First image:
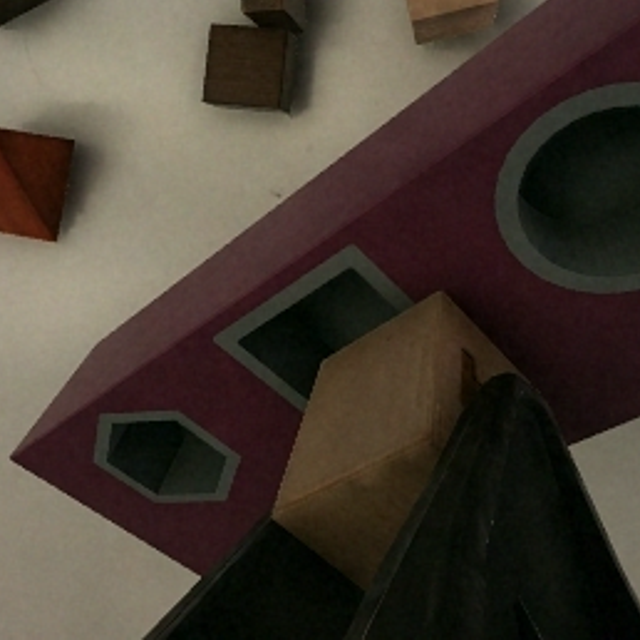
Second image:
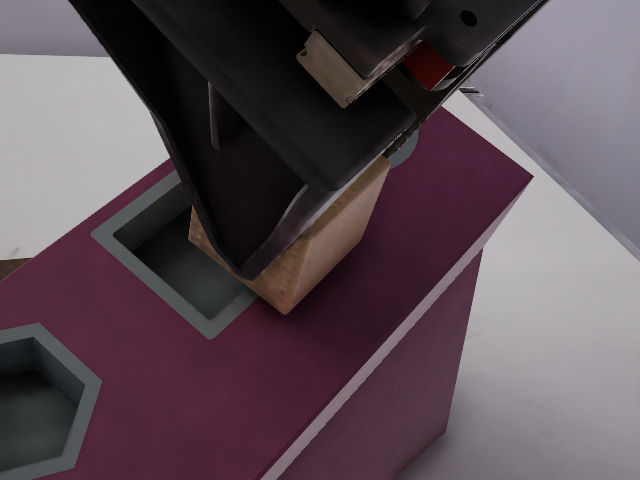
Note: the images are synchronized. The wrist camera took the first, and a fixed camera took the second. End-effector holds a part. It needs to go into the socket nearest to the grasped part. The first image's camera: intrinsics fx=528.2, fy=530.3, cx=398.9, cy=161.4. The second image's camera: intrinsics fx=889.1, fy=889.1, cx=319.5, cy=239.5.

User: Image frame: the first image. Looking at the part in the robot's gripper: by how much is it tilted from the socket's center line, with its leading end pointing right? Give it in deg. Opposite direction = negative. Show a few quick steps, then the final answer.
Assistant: Leading end at (429, 375)
20 mm back along its center line: (420, 474)
If it were straight, that would be at (425, 478)
The difference has a component of 5.3 px left
At about 6.3 px/mm, that's 5.3 / 6.3 = 0.8 mm
Its back end leans asin(0.8 / 20) = 2° that way, so its leading end points right
So: 2

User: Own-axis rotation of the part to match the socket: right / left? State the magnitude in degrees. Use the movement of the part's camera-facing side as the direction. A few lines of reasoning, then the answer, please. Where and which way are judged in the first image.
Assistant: Across its leading end, its midline runs from (371, 406) to (493, 341)
Matched to the socket, that would run from (370, 405) to (493, 342)
So it's rolled about 1° left
So: 1 deg right

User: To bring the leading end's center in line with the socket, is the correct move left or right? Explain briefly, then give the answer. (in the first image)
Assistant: Leading end at (429, 375), socket at (346, 355)
Gap along the axis ≈ 1.6 mm
Pushed straight in, it lands at (429, 368)
Its miss has a component of 84.1 px right
Scale that way ≈ 5.11 px/mm
Offset = 84.1 / 5.11 = 16.5 mm
So: Left

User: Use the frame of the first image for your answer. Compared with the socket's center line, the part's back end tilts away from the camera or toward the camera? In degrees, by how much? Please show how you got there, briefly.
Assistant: Leading end at (429, 375)
20 mm back along its center line: (420, 474)
If it were straight, that would be at (425, 478)
The difference has a component of 2.9 px toward the camera
At about 3.88 px/mm, that's 2.9 / 3.88 = 0.7 mm
Its back end leans asin(0.7 / 20) = 2° that way, so its leading end points away from the camera
So: 2 deg toward
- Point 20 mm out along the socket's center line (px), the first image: (325, 451)
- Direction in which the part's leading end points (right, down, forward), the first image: [0.12, -0.42, 0.90]
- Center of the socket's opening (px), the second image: (206, 238)
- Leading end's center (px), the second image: (276, 240)
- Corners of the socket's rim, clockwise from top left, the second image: (111, 234), (203, 164), (297, 241), (209, 321)
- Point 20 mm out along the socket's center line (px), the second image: (218, 188)
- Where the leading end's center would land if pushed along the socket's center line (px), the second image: (274, 243)

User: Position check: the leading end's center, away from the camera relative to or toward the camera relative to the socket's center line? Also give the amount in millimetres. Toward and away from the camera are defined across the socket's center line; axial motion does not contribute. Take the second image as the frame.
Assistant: 4.1 mm away

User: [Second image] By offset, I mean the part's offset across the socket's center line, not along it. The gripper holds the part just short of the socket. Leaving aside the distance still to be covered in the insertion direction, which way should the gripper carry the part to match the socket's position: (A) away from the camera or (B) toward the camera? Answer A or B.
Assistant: B
